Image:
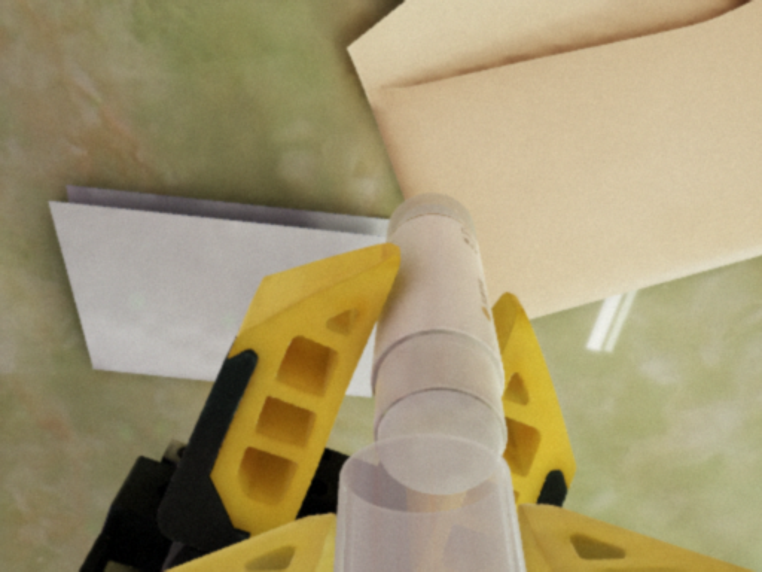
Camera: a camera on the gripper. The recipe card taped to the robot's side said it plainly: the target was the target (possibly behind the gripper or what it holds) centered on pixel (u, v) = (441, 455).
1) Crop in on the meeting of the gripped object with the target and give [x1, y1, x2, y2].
[270, 232, 610, 572]
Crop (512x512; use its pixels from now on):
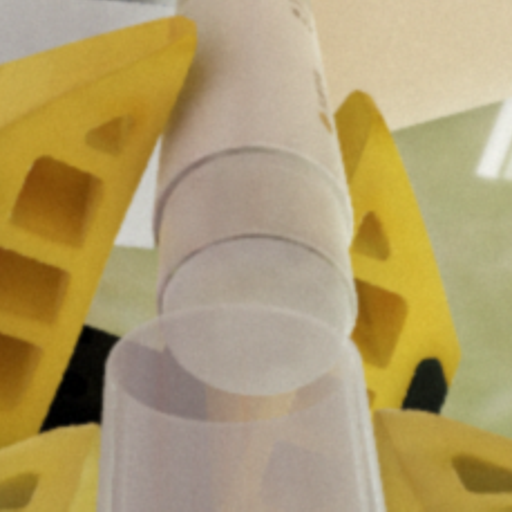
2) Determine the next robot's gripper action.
Tilt the gripped object's rear end 16.9° nearer to the camera, pivoting on its leading end. Shift the gripped object 2.9 mm to the right and 2.6 mm further from the camera. Then push it straight on.
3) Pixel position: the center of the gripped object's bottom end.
[232, 368]
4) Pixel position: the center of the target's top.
[258, 335]
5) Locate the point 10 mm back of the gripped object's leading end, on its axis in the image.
[237, 469]
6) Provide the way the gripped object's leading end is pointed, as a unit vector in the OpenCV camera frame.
[0.00, -0.71, 0.70]
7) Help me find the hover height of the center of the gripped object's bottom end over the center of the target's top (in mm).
7.2
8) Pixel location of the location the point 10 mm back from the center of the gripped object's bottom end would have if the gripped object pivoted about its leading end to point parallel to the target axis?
[235, 451]
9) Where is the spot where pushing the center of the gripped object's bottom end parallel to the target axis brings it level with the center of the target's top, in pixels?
[230, 318]
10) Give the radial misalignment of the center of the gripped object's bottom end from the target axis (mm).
3.9
